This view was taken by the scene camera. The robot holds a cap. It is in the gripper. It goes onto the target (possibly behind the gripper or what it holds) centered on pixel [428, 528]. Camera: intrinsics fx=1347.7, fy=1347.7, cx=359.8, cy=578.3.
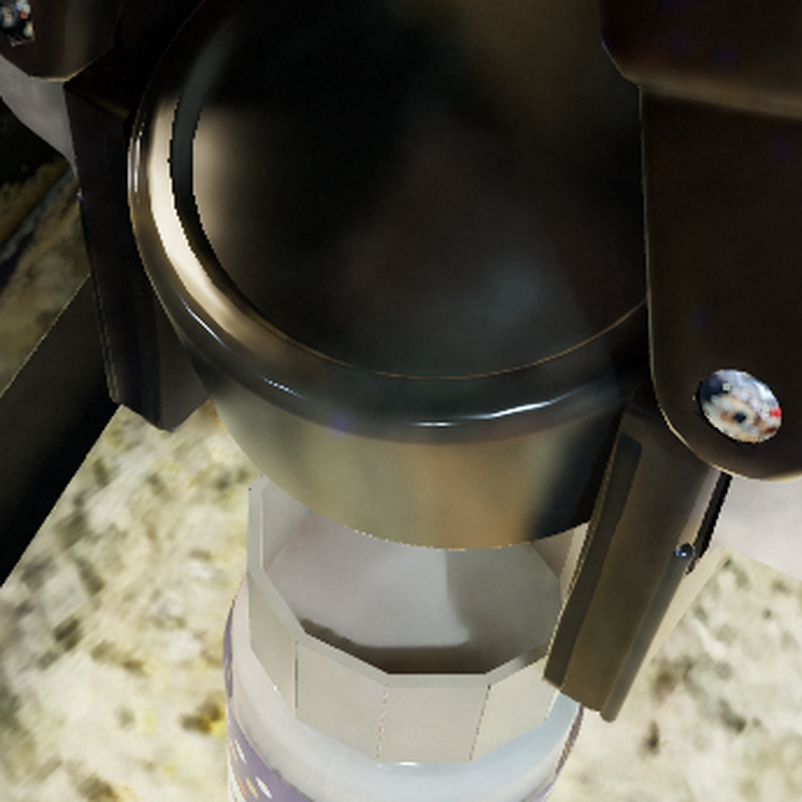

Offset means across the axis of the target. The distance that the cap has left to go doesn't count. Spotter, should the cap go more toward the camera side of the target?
No
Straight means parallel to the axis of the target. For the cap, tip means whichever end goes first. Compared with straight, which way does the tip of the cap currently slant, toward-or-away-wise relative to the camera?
Away from the camera
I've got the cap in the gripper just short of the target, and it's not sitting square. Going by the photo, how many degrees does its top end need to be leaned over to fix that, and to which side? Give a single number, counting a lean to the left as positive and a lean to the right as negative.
-8°
